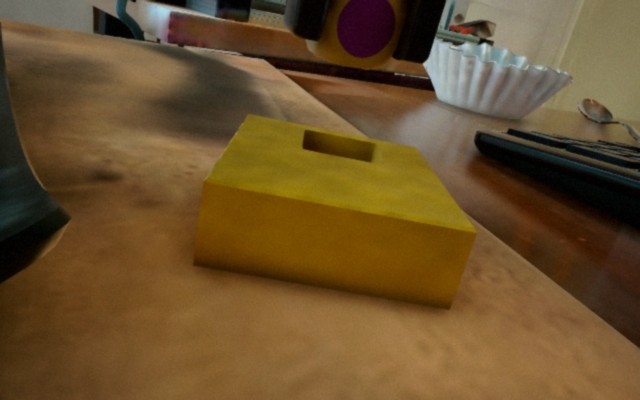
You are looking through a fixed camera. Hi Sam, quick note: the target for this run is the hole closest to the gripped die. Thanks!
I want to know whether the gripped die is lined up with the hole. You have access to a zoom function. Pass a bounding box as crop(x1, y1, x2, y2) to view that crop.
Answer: crop(180, 0, 440, 260)
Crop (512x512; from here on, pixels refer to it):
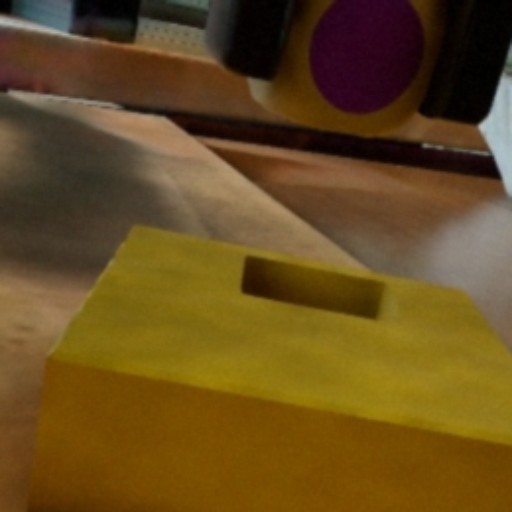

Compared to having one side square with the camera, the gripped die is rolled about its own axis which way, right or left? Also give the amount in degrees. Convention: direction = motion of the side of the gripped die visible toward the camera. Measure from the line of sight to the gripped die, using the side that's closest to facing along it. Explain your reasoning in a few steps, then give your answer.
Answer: Across its bottom, its midline runs from (251, 100) to (390, 126)
Square to the camera, that would run from (250, 95) to (395, 132)
So it's rolled about 19° right
=> right, 19°

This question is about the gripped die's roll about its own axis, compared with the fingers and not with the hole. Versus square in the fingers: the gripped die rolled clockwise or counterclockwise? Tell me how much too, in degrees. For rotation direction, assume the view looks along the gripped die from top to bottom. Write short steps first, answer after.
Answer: Across its bottom, its midline runs from (251, 100) to (390, 126)
Square in the fingers, that would run from (250, 98) to (392, 128)
So it's rolled about 6° counterclockwise
=> counterclockwise, 6°

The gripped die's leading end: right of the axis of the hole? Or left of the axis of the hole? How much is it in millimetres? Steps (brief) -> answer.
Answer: Bottom at (322, 113), hole at (319, 287)
Gap along the axis ≈ 22.6 mm
Pushed straight in, it lands at (289, 271)
Its miss has a component of 33.6 px left
Scale that way ≈ 6.96 px/mm
Offset = 33.6 / 6.96 = 4.8 mm
=> left, 4.8 mm

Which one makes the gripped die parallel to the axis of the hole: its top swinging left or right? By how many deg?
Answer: left, 2°

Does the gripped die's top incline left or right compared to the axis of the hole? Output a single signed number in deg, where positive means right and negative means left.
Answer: 2

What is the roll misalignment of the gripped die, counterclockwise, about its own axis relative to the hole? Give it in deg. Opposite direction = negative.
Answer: 15

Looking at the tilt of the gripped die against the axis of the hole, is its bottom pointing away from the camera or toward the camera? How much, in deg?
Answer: away, 8°

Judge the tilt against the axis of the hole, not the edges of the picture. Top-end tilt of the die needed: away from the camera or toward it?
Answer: The top end needs tilting 8° away from the camera.

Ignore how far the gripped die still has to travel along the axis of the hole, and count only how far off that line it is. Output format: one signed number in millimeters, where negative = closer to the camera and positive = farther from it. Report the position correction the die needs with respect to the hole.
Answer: -5.7

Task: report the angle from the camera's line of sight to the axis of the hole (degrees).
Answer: 76°

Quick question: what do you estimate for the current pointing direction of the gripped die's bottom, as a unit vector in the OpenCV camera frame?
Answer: [-0.23, 0.85, 0.48]

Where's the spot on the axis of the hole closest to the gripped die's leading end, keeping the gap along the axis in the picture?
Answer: (356, 124)
